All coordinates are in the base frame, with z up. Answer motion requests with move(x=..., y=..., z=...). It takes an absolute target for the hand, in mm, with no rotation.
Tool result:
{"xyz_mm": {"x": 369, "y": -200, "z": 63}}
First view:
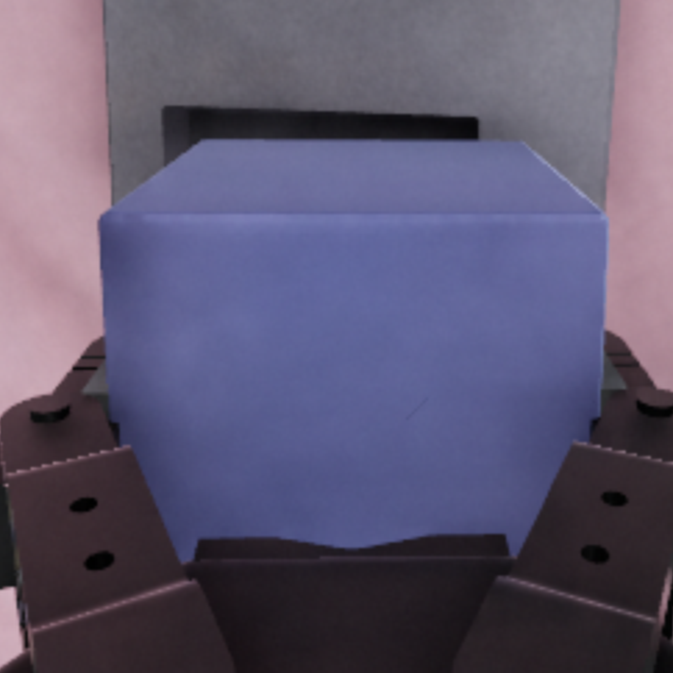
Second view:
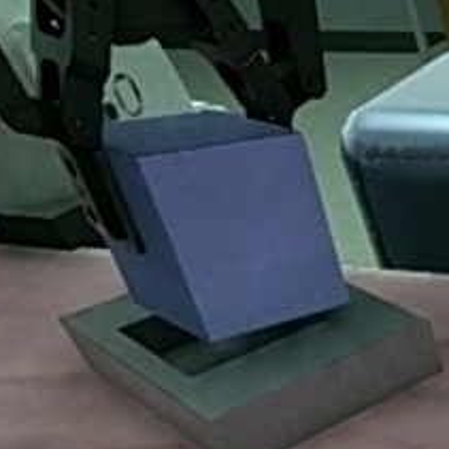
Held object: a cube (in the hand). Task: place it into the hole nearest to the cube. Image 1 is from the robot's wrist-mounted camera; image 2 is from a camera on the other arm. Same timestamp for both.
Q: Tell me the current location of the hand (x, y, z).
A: {"x": 369, "y": -200, "z": 63}
